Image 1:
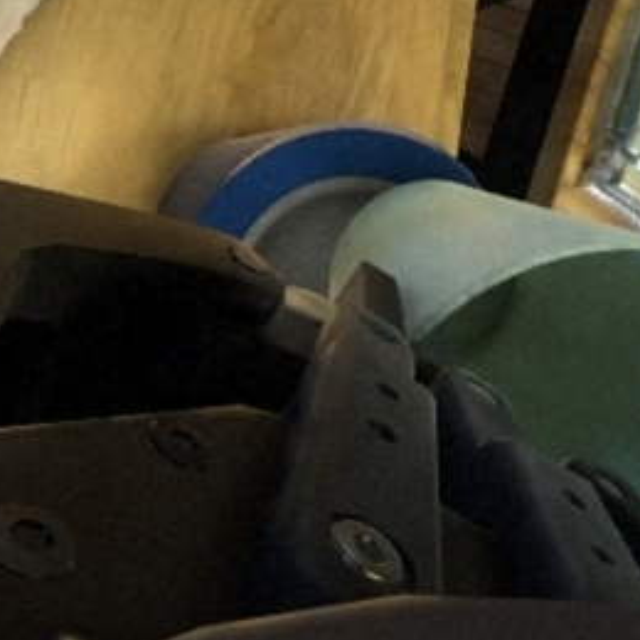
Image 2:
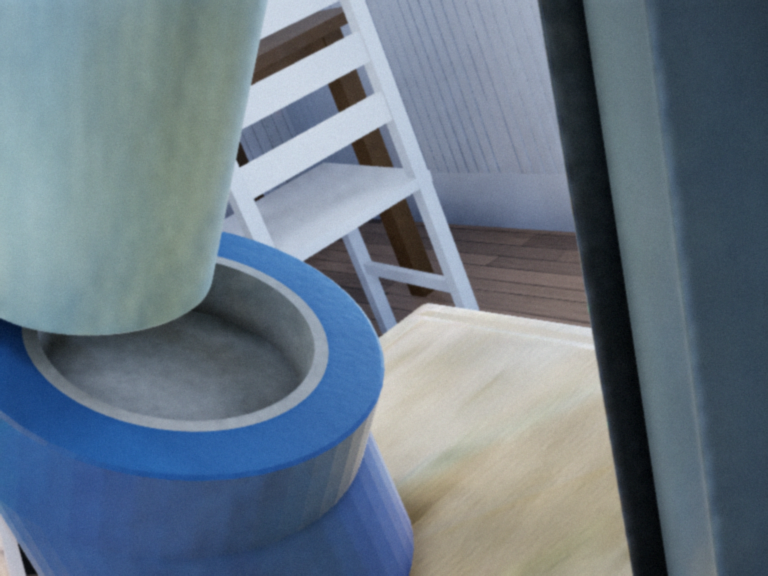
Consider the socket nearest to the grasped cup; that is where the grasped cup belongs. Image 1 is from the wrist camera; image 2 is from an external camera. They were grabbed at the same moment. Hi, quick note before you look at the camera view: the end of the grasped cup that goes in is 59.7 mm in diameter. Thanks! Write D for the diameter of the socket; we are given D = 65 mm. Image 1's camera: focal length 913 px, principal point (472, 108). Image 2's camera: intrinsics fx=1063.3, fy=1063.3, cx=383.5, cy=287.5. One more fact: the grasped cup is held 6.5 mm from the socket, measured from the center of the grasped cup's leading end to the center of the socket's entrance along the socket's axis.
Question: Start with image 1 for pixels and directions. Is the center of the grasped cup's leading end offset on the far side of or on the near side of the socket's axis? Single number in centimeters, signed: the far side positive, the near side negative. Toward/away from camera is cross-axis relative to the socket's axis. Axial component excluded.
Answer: -0.6
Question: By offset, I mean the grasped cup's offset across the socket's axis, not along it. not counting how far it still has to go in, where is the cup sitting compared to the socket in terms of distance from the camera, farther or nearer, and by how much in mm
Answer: nearer, 6 mm
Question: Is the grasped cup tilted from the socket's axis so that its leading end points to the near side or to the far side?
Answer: near side
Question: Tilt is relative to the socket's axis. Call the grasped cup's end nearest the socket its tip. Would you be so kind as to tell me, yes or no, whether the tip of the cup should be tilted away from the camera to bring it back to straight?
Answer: Yes
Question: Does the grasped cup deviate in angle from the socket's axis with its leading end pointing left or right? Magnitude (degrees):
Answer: 8 degrees left
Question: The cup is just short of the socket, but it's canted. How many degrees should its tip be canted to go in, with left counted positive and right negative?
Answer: -8°
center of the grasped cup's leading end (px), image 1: (426, 273)
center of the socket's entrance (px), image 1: (352, 297)
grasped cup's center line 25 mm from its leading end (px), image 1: (446, 301)
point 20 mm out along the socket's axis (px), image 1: (351, 318)
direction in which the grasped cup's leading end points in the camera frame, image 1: [-0.26, -0.12, 0.96]
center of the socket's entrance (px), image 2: (180, 329)
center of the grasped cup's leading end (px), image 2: (92, 279)
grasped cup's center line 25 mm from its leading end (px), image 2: (92, 180)
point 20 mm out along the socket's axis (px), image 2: (190, 259)
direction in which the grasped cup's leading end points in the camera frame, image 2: [-0.12, 0.89, 0.45]
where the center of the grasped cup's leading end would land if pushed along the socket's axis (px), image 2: (90, 301)
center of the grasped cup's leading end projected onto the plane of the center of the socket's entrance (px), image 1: (424, 267)
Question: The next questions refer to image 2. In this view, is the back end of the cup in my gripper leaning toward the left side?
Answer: Yes
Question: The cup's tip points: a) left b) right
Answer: b
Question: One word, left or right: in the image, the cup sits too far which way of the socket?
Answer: left
